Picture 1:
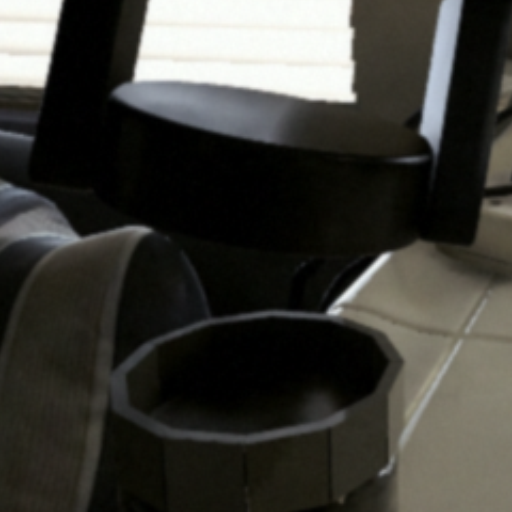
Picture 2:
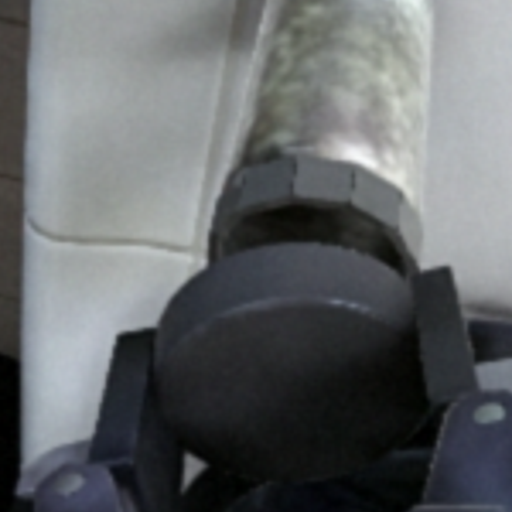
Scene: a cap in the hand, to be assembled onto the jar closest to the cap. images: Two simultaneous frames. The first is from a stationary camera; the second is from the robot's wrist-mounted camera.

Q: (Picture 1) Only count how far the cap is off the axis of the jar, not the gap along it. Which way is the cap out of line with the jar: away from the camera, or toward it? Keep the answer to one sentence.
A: It is out of line away from the camera.

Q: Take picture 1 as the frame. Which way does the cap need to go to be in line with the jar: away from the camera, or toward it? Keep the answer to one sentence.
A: It needs to go toward the camera.

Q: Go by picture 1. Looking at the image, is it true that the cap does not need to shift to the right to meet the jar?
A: Yes

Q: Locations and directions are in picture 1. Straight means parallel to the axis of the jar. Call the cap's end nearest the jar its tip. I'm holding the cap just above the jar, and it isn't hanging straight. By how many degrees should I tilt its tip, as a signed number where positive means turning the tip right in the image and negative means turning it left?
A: 12.0°

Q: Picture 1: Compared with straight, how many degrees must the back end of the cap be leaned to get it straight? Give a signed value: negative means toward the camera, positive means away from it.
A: -3.2°

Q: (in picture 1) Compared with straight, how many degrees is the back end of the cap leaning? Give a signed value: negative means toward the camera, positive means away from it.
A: +3.2°
